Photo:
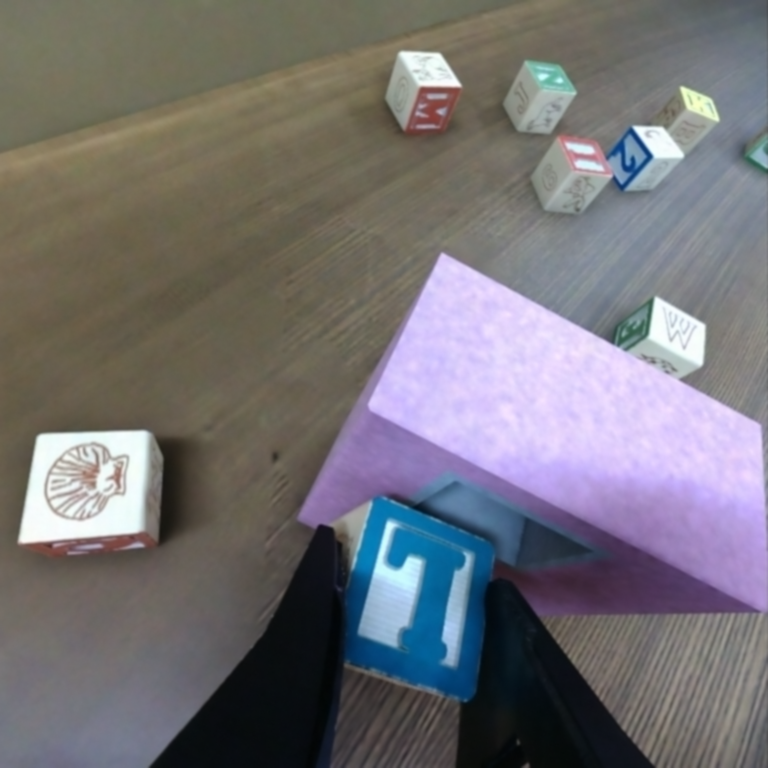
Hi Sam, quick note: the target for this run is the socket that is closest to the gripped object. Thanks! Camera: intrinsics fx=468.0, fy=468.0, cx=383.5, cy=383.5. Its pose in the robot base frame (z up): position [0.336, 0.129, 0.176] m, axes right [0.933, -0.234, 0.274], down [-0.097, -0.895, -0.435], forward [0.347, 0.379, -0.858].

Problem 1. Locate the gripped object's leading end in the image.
(406, 529)
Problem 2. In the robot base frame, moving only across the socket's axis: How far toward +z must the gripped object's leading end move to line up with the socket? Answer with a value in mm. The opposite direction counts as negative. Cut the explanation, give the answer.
12
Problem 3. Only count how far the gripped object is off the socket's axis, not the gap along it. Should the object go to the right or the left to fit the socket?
It should go to the right.
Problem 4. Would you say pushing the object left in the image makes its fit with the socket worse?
Yes
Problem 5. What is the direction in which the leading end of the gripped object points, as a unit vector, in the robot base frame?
[0.51, 0.86, -0.03]
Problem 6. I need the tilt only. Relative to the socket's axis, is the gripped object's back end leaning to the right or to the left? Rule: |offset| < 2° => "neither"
Right
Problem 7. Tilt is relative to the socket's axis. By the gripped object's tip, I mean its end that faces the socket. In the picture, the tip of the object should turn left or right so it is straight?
right
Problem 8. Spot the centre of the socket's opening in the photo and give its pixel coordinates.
(488, 529)
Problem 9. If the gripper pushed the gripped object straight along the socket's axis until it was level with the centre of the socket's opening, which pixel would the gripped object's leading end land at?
(413, 511)
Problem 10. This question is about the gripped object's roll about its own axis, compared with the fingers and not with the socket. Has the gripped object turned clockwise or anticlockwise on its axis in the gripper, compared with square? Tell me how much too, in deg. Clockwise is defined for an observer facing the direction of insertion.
Clockwise, 8°
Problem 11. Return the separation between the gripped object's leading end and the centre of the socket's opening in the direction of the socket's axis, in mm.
5 mm
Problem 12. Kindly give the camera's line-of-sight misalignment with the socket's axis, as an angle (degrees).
71°
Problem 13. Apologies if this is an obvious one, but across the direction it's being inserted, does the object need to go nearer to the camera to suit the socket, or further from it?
nearer
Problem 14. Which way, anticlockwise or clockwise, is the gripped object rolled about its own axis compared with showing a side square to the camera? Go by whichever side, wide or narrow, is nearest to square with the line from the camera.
Clockwise
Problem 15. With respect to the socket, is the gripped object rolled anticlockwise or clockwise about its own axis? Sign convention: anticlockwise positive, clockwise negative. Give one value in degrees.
-7
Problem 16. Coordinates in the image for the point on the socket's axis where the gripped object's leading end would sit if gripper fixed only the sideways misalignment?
(483, 549)
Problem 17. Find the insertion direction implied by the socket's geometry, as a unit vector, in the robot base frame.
[0.60, 0.80, 0.00]
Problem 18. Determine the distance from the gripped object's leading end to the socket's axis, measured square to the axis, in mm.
19 mm
